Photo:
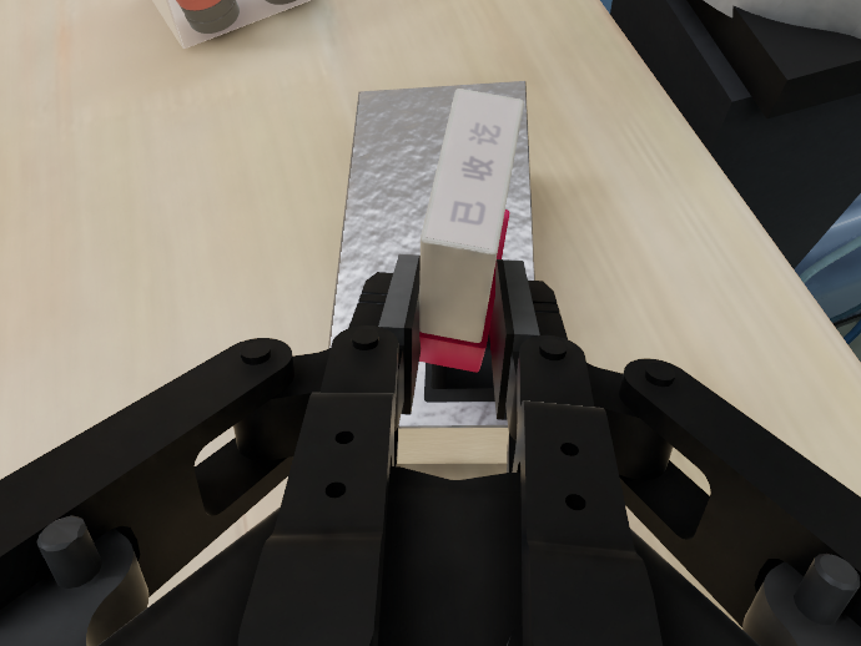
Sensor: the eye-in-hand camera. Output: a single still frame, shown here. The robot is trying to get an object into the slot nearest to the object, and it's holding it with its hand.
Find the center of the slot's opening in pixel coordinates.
(464, 326)
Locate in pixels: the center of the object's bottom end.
(459, 302)
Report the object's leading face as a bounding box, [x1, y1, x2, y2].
[414, 237, 501, 373]
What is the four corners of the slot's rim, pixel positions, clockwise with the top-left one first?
(435, 271), (494, 269), (495, 388), (430, 389)
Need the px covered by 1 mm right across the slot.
3.2
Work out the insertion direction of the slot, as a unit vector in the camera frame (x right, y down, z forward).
[0.10, 0.42, 0.90]
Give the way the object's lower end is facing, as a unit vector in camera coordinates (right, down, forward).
[-0.04, 0.35, 0.94]
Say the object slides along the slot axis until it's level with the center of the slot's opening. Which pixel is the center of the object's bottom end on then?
(464, 326)
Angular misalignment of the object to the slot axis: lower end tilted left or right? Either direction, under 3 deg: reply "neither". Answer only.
left
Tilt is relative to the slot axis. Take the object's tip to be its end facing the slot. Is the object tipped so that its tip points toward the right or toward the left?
Its tip points toward the left.
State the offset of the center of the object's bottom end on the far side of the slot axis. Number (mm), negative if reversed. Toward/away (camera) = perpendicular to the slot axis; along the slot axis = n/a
0.0
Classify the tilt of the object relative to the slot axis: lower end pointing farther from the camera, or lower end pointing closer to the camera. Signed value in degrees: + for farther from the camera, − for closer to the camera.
6
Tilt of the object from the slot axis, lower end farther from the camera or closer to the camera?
farther
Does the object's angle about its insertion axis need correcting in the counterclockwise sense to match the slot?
Yes.
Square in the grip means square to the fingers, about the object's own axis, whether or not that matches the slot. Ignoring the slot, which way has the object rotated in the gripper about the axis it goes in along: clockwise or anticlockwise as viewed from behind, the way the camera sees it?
clockwise
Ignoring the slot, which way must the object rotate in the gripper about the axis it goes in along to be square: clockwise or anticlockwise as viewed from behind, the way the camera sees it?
anticlockwise
